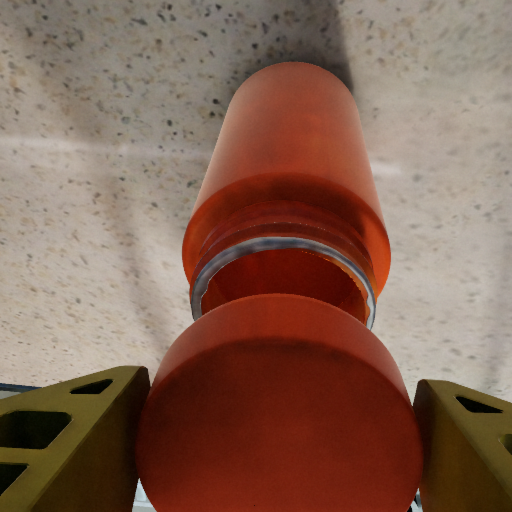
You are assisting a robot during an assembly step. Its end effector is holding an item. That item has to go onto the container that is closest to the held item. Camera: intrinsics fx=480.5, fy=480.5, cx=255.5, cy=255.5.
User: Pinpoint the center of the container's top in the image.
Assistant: (281, 315)
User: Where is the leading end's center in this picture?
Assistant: (277, 402)
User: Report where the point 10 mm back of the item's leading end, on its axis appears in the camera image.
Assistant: (277, 434)
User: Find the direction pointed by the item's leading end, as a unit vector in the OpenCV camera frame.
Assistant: [0.06, -0.33, 0.94]
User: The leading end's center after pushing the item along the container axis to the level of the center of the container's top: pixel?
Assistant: (280, 346)
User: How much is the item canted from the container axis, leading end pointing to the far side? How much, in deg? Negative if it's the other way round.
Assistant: 18
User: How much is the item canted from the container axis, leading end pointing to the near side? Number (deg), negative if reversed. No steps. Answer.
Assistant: -18
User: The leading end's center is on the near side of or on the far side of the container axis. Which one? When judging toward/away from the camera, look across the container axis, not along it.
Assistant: far side
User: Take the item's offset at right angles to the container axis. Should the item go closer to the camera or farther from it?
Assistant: Closer
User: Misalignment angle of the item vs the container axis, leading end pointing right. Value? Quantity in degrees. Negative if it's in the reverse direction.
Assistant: -1
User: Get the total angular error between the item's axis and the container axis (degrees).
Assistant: 18
